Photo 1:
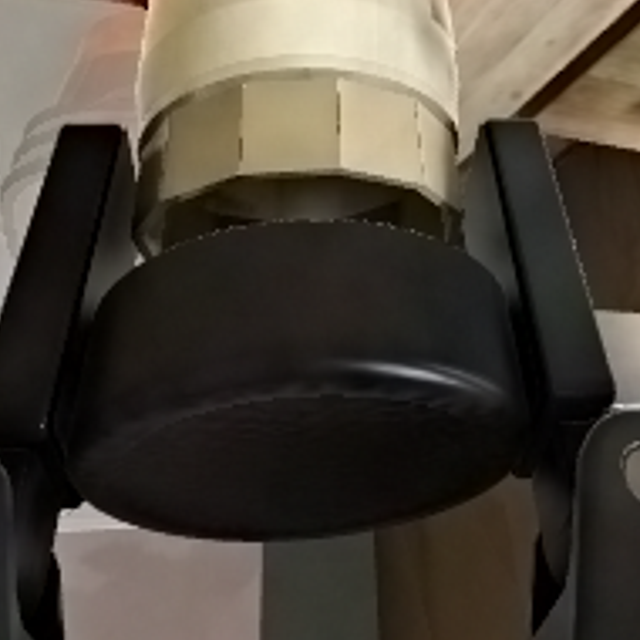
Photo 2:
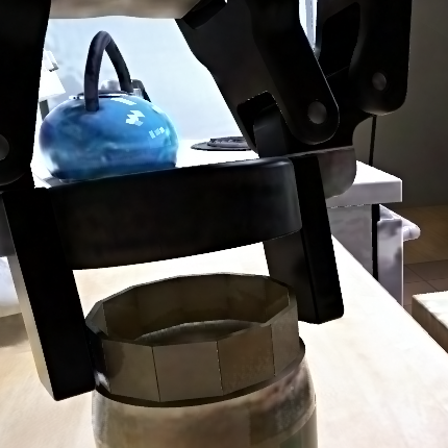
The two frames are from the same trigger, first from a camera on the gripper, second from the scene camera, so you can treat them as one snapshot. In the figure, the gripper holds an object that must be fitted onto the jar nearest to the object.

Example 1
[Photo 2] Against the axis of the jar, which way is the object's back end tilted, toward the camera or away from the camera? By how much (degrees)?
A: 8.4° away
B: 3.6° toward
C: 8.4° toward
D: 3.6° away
A
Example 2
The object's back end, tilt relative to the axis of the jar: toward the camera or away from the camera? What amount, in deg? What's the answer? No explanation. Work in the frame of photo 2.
Away, 8.4°
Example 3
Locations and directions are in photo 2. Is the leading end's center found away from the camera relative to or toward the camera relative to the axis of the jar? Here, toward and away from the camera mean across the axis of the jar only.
Away
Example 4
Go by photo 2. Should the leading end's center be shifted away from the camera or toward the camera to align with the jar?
Toward
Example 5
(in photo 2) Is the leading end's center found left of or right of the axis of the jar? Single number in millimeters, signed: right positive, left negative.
-1
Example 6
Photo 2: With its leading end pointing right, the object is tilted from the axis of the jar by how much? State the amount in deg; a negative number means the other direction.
3.8
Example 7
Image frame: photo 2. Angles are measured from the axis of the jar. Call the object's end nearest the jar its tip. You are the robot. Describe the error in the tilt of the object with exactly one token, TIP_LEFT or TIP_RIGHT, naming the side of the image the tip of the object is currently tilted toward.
TIP_RIGHT
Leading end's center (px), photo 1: (304, 329)
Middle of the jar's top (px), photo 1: (302, 243)
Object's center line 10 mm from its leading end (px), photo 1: (304, 420)
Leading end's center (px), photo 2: (185, 247)
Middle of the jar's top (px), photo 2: (195, 303)
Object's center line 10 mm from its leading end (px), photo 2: (175, 199)
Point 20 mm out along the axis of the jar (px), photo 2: (183, 208)
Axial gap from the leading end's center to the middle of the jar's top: 11 mm
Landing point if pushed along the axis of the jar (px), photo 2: (191, 300)
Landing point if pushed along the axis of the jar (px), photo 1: (303, 236)
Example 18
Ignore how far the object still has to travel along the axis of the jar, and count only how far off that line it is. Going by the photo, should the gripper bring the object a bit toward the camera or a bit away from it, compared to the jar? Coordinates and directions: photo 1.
A bit away from the camera, 2 mm.
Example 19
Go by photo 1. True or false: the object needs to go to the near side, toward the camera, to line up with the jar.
False
